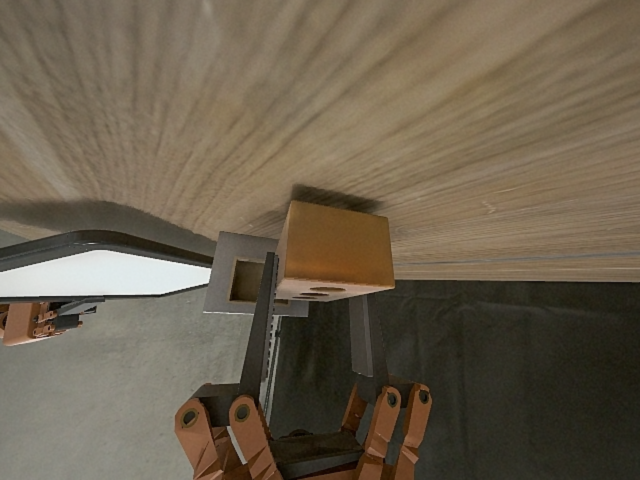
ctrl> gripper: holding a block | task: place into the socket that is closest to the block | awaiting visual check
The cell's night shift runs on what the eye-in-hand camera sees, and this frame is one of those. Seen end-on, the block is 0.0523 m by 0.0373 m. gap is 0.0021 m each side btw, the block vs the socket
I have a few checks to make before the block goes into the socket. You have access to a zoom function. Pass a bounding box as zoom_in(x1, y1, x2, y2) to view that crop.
zoom_in(190, 190, 380, 380)
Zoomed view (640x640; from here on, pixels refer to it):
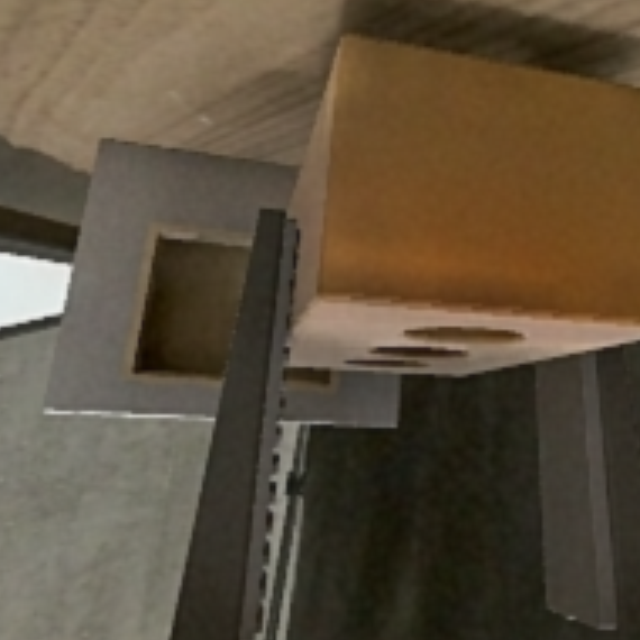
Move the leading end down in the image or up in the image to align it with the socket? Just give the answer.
Down
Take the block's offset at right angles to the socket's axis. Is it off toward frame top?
Yes
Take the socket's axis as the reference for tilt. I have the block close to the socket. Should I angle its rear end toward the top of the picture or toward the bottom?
Bottom
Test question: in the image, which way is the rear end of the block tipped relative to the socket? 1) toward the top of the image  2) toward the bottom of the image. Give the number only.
1
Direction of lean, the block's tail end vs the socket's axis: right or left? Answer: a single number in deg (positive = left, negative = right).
0
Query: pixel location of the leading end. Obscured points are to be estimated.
[373, 299]
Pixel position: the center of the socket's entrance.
[244, 308]
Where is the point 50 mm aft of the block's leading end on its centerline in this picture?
[422, 259]
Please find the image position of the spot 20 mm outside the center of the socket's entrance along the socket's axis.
[247, 307]
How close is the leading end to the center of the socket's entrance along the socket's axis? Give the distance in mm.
Hard to tell when looking along the axis: roughly 21 to 43 mm. A side view would settle it.
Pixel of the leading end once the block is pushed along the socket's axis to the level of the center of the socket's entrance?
[351, 303]
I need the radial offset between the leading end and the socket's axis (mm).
33 mm
